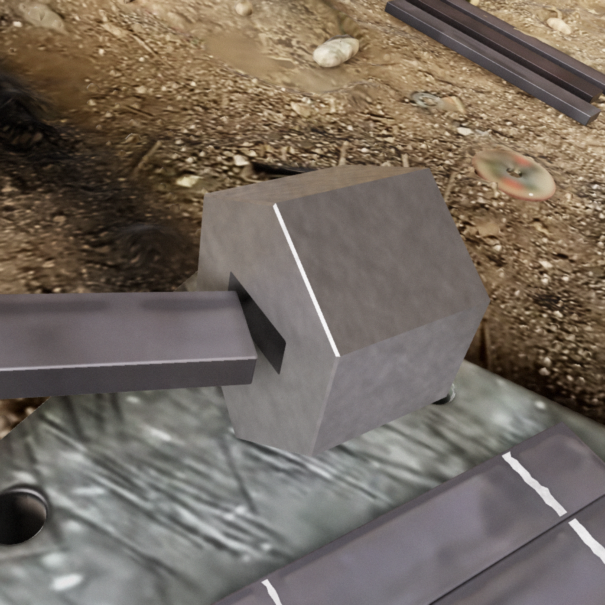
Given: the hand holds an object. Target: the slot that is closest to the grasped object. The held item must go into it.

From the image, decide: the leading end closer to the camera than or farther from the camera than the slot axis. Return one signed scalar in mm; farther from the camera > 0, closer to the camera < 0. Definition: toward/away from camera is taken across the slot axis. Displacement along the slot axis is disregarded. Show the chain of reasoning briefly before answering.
Leading end at (244, 335), slot at (254, 321)
Gap along the axis ≈ 4.2 mm
Pushed straight in, it lands at (259, 330)
Its miss has a component of 2.1 px closer to the camera
Scale that way ≈ 1.73 px/mm
Offset = 2.1 / 1.73 = 1.2 mm
So: -1.2

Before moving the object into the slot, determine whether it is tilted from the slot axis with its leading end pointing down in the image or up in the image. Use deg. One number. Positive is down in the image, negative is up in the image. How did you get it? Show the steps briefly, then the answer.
Leading end at (244, 335)
50 mm back along its center line: (22, 343)
If it were straight, that would be at (34, 404)
The difference has a component of 62.8 px up in the image
At about 4.69 px/mm, that's 62.8 / 4.69 = 13.4 mm
Its back end leans asin(13.4 / 50) = 16° that way, so its leading end points down in the image
So: 16

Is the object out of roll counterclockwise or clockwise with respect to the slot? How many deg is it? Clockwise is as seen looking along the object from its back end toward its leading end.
counterclockwise, 3 deg

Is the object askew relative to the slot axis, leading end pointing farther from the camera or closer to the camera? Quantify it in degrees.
closer, 9 deg
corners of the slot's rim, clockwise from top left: (230, 270), (286, 342), (279, 375), (226, 304)
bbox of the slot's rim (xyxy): [226, 270, 286, 375]
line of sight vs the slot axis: 65 deg
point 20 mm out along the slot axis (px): (179, 345)
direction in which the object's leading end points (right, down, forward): [0.94, -0.02, 0.33]
